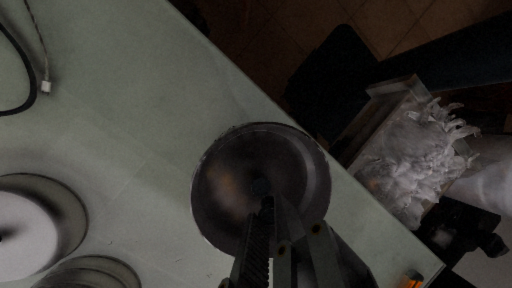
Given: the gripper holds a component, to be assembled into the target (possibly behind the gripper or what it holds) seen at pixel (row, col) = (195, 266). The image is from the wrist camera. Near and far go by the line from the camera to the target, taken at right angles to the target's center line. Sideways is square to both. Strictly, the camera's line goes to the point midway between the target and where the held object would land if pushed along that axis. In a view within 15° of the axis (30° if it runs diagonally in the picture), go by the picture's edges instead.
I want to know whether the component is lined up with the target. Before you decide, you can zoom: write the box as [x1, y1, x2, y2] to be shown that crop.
[120, 58, 350, 288]
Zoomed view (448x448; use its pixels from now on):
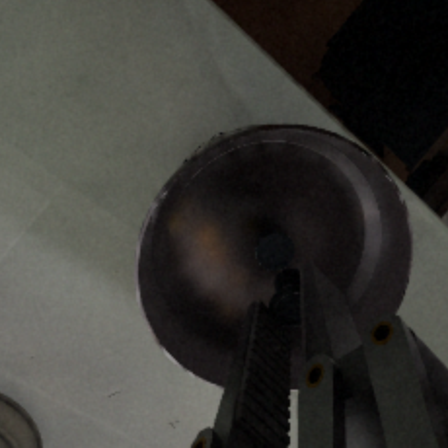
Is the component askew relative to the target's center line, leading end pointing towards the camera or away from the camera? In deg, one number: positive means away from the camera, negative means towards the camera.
-13.0
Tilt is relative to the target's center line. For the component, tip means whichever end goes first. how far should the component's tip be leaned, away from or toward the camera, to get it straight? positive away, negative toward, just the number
+13.0°
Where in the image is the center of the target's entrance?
(285, 268)
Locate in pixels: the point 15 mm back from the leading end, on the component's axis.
(294, 305)
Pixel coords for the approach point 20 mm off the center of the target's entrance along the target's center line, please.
(294, 287)
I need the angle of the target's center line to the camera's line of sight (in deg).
29.8 degrees
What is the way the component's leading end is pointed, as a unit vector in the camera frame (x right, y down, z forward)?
[-0.09, -0.41, 0.91]
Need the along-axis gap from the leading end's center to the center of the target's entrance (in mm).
13 mm
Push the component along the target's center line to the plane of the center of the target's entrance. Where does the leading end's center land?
(283, 268)
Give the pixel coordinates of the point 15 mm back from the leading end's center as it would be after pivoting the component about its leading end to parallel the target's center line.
(297, 297)
